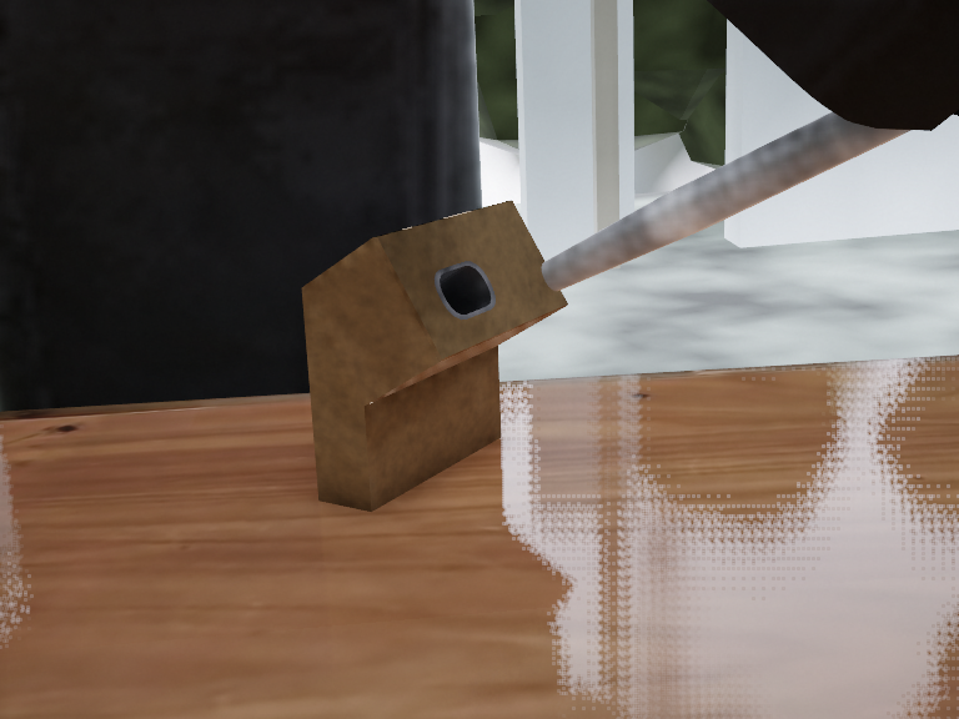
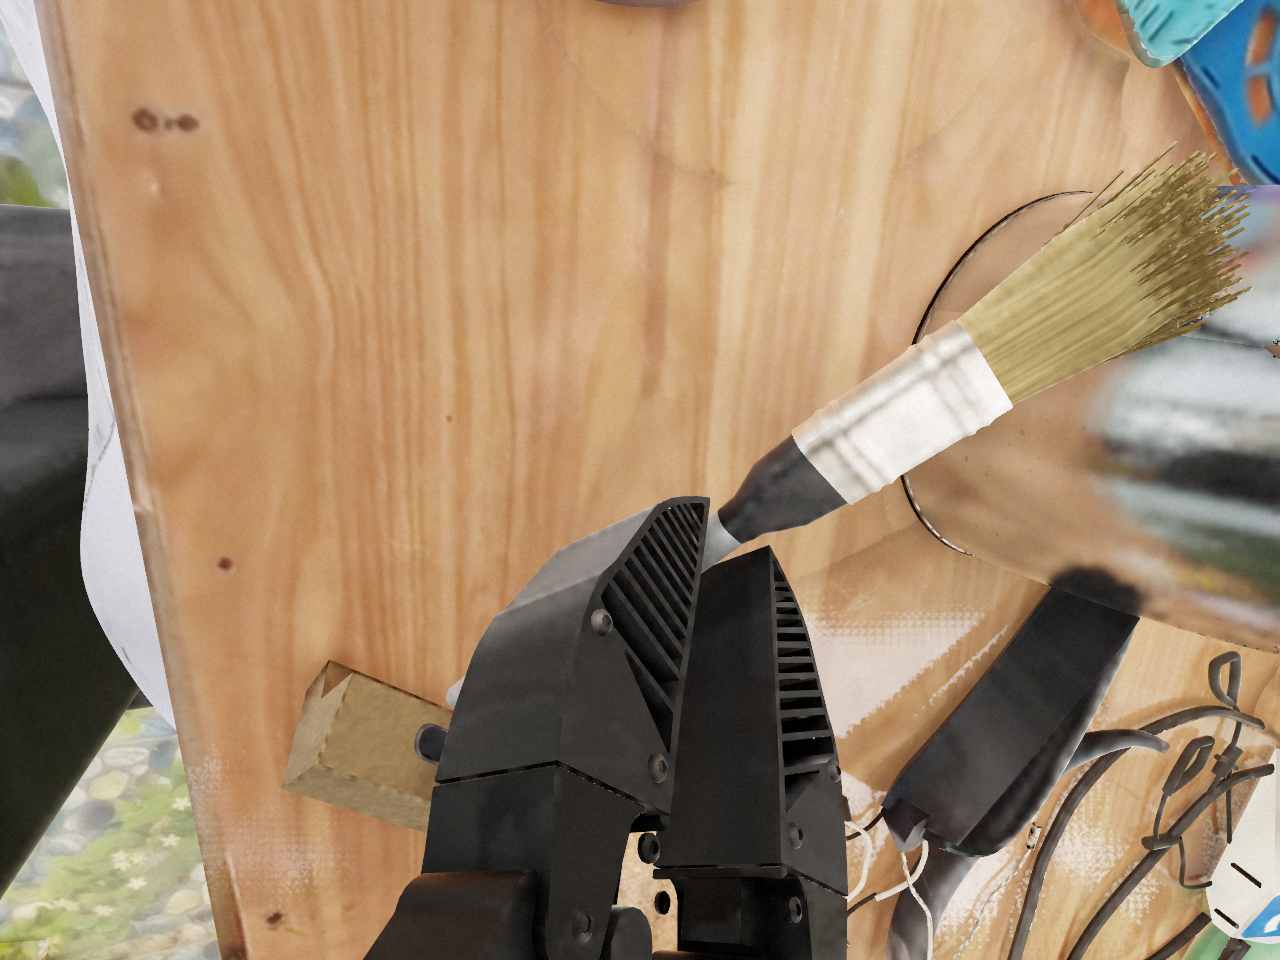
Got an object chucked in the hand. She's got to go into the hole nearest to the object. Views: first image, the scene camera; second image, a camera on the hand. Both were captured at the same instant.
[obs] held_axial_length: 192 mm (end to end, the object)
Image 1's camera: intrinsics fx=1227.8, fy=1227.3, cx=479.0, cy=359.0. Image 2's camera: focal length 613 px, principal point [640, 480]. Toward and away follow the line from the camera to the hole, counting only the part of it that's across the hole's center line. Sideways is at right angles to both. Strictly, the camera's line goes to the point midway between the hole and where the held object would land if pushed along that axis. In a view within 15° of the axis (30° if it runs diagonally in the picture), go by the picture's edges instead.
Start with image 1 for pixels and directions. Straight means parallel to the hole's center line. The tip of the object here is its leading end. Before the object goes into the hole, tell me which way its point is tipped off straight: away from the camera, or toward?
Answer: Away
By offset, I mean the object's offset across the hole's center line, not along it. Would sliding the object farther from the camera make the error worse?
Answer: Yes
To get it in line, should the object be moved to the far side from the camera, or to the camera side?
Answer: To the camera side, 5.1 mm.
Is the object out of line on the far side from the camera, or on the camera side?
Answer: On the far side from the camera, 5.1 mm.
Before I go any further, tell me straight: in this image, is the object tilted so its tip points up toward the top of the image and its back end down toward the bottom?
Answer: Yes
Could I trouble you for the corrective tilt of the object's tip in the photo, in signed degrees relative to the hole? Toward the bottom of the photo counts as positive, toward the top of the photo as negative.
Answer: +4°
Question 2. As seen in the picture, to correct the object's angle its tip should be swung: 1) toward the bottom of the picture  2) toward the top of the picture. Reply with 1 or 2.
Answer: 1
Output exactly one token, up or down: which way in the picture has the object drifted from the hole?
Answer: down
